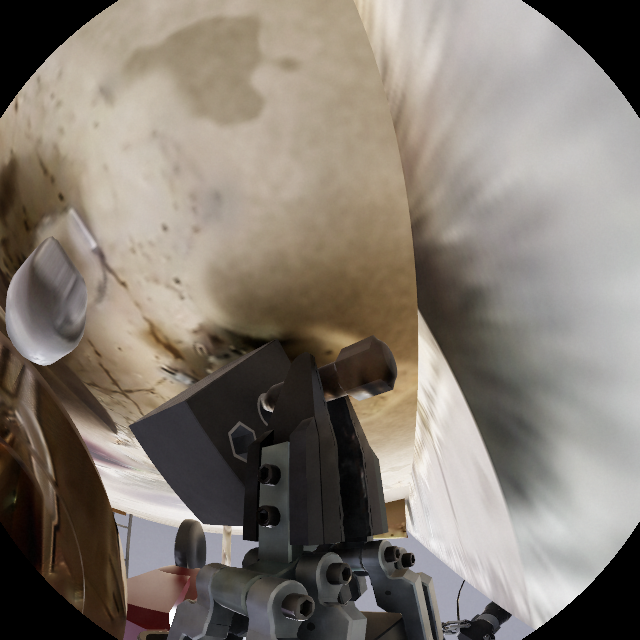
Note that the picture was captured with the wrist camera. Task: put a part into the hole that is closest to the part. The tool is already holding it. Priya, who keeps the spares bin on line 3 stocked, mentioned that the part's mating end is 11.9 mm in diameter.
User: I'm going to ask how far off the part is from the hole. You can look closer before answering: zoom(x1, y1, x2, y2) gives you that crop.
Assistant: zoom(210, 320, 360, 470)
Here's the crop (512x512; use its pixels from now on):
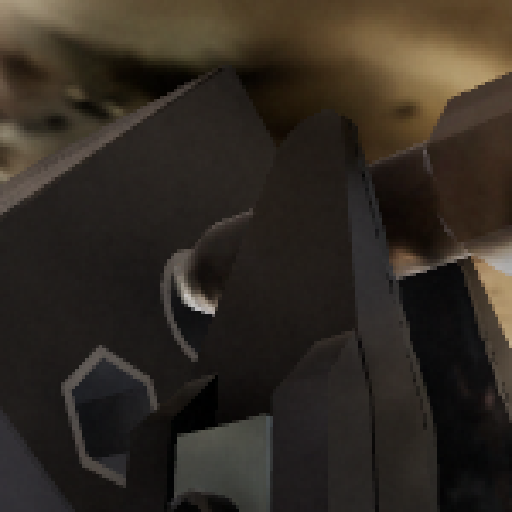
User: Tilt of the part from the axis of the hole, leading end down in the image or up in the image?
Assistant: Up
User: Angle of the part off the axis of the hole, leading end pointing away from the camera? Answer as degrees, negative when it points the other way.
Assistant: +10
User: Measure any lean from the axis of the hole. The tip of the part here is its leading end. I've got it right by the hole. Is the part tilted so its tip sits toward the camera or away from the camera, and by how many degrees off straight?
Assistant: Tip away from the camera, 10°
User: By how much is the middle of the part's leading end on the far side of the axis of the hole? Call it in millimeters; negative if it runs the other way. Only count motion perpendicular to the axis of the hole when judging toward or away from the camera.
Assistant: -6
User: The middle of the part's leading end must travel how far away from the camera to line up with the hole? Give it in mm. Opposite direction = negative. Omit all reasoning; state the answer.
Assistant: +6
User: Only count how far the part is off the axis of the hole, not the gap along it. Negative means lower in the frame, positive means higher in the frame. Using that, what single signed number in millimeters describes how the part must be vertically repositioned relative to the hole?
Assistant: -3 mm
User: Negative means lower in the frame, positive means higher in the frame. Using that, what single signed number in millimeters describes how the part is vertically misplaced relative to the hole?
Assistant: +3 mm
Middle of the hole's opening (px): [205, 310]
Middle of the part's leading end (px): [189, 286]
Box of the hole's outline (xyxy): [169, 259, 238, 363]
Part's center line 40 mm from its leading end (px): [478, 186]
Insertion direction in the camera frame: [-0.86, 0.44, 0.28]
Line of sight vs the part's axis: 45°
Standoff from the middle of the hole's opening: 3 mm
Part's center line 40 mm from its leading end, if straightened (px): [495, 162]
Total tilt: 11°
